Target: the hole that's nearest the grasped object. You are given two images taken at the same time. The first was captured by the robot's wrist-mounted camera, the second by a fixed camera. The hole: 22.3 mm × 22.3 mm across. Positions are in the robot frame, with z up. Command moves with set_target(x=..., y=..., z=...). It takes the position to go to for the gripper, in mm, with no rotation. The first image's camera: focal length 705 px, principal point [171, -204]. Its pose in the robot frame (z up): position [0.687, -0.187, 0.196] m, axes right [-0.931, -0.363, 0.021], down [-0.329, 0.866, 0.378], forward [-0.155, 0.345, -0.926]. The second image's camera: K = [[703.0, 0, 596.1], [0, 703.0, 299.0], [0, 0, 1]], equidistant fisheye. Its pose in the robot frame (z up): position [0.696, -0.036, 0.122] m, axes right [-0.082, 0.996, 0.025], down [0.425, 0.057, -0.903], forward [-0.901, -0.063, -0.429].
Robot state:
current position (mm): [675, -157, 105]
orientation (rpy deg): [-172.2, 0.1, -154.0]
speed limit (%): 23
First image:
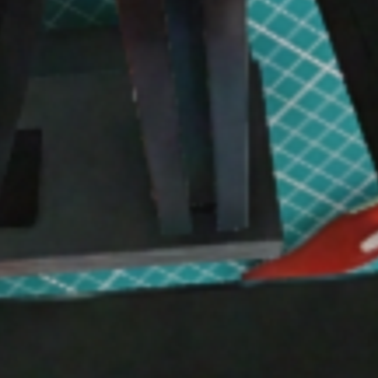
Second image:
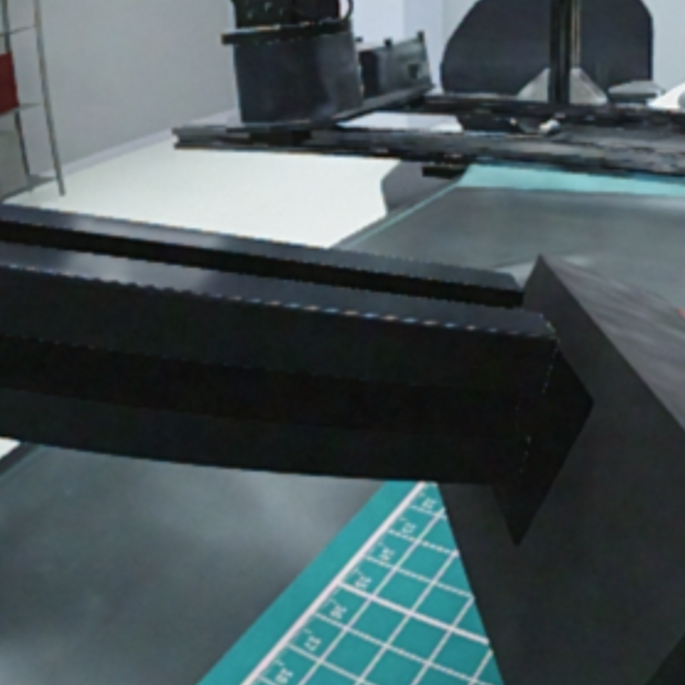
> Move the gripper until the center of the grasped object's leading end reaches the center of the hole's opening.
set_target(x=675, y=-155, z=97)
